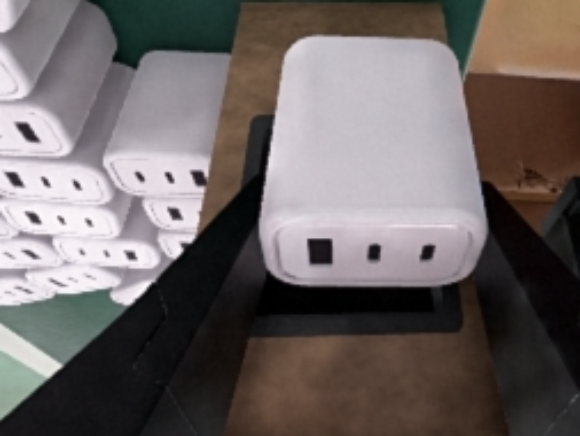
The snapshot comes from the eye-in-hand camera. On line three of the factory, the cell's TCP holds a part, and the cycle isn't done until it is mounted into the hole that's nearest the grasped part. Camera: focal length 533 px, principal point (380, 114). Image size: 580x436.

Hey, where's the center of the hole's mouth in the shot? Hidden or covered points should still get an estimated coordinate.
(344, 209)

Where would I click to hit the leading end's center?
(368, 191)

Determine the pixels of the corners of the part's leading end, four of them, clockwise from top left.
(305, 114), (430, 117), (450, 288), (287, 288)

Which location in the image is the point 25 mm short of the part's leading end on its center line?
(373, 125)

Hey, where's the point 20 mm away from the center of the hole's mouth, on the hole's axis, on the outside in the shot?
(342, 168)

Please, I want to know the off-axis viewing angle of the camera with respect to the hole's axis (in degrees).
29°

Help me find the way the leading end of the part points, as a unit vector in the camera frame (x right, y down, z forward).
[-0.06, 0.68, 0.73]

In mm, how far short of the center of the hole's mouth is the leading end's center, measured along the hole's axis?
10.4 mm

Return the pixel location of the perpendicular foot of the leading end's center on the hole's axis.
(343, 189)

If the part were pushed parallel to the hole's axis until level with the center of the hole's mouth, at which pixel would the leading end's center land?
(368, 211)

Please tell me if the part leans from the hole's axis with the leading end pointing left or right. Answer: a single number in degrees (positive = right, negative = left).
-1

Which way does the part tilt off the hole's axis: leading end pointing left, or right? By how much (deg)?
left, 1°

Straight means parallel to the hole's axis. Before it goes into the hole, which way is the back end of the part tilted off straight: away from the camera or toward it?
The back end is tilted 4° away from the camera.

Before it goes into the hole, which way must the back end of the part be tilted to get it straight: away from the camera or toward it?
The back end must be tilted 4° toward the camera.

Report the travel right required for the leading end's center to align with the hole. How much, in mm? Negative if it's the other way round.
-6.5

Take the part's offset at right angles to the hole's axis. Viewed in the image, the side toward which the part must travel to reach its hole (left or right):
Left

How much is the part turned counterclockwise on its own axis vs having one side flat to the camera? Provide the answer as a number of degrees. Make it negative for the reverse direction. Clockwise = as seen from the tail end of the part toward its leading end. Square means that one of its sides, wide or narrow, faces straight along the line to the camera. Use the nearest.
4
